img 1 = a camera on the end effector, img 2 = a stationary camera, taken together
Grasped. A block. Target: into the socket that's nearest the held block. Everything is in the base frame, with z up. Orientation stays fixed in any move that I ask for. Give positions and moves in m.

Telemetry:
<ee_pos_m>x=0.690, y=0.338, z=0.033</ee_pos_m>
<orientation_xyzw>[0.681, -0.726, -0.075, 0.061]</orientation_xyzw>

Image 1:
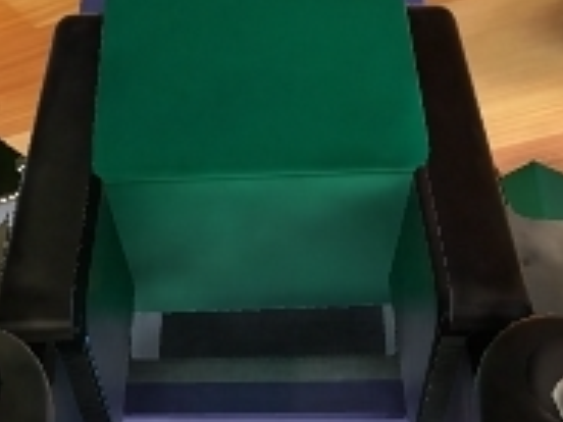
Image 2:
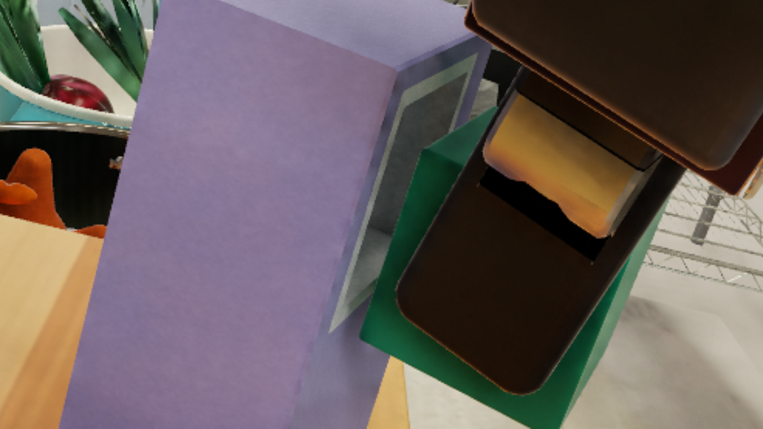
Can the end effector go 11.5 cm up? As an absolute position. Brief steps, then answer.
Now at x=0.690, y=0.338, z=0.033
Move by x=0.000, y=0.000, z=0.115
x: 0.690 + 0.000 = 0.690
y: 0.338 + 0.000 = 0.338
z: 0.033 + 0.115 = 0.148
=> x=0.690, y=0.338, z=0.148
